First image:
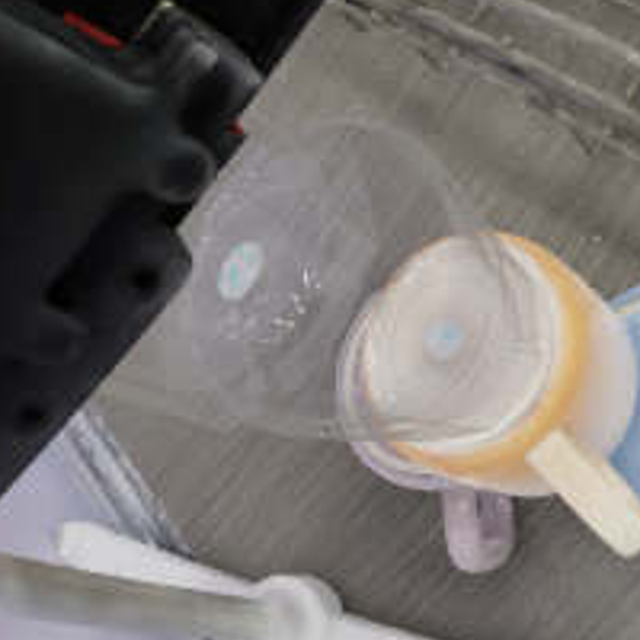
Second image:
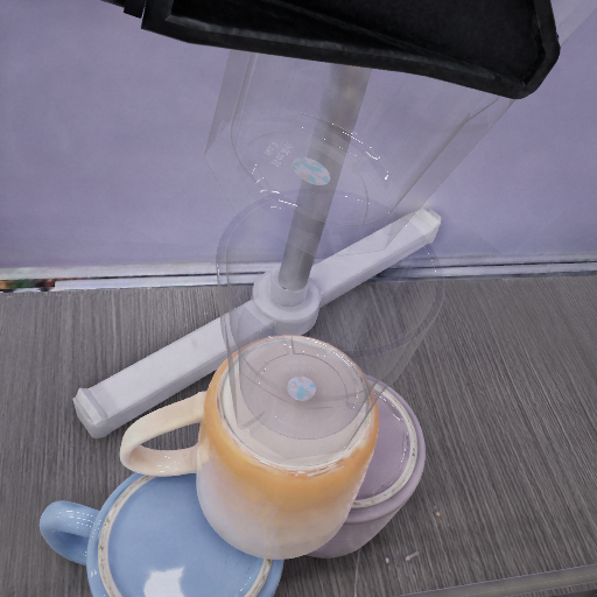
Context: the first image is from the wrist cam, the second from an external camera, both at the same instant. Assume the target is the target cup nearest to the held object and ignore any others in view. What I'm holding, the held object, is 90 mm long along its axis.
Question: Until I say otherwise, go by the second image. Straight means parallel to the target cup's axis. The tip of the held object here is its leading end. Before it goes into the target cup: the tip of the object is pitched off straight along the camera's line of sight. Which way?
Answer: Toward the lens
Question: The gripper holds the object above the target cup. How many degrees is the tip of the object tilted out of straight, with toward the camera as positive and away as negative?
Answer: +5°
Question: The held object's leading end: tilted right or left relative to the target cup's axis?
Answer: left
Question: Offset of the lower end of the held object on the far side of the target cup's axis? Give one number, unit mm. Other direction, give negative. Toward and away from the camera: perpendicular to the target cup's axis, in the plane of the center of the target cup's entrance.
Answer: 0.3
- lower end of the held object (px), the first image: (259, 281)
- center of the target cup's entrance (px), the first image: (312, 269)
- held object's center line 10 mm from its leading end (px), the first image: (225, 262)
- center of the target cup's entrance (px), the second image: (332, 263)
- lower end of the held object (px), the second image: (304, 184)
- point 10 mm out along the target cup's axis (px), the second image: (336, 244)
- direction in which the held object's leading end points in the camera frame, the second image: [-0.38, 0.63, 0.67]
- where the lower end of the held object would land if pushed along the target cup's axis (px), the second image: (291, 254)
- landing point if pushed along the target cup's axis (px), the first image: (335, 317)
